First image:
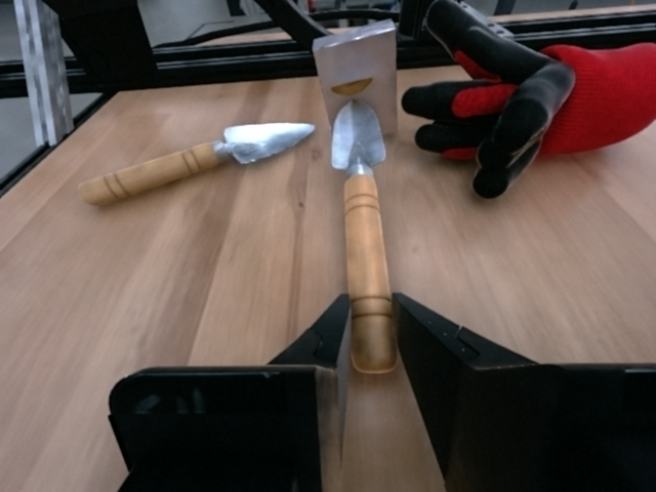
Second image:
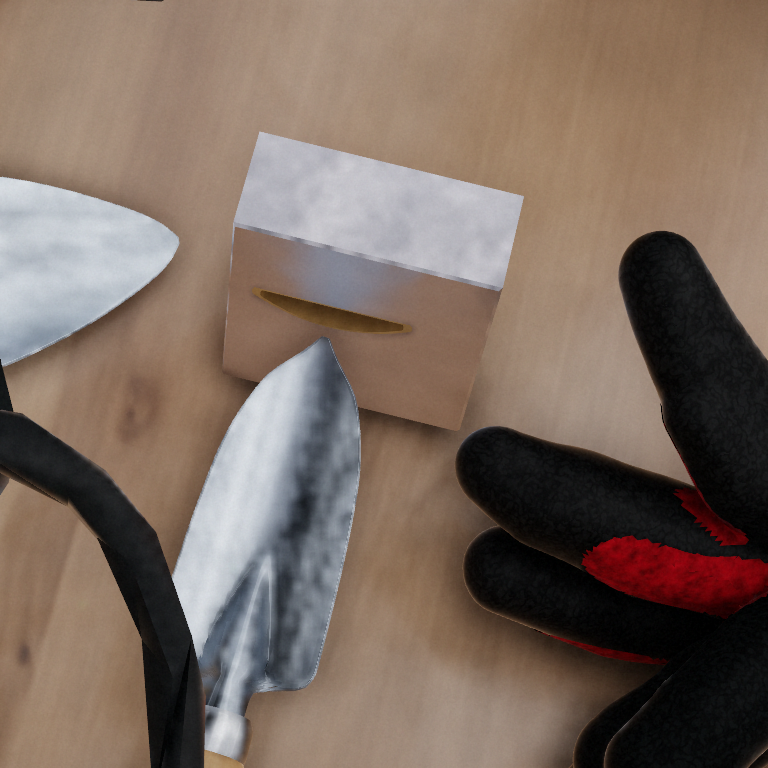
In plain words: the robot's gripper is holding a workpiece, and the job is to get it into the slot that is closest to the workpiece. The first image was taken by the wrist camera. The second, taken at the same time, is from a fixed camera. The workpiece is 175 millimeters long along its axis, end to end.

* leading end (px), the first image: (353, 99)
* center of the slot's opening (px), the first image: (351, 88)
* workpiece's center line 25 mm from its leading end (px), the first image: (354, 121)
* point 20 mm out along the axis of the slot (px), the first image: (353, 102)
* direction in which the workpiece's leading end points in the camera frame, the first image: [0.00, -0.86, 0.52]
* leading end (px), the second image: (325, 337)
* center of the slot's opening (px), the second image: (330, 317)
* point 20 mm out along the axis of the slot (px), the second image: (306, 408)
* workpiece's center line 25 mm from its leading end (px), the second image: (291, 455)
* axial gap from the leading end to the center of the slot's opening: 1 mm
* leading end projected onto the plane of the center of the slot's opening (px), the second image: (327, 331)
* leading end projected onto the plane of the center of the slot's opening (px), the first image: (353, 98)
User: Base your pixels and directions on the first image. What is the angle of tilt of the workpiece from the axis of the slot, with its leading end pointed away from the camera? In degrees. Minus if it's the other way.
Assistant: -7
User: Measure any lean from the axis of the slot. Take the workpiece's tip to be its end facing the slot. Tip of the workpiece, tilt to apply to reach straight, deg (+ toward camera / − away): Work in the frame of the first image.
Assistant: -7°
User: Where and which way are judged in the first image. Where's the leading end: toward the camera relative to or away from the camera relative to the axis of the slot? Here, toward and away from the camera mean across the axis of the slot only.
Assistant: away
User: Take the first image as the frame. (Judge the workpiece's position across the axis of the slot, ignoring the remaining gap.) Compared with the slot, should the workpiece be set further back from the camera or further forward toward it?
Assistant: Further forward
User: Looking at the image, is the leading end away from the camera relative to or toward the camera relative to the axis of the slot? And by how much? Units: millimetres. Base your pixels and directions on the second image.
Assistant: 6 mm away
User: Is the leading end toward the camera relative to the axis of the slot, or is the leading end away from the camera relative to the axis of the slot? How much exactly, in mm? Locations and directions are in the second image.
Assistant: 6 mm away
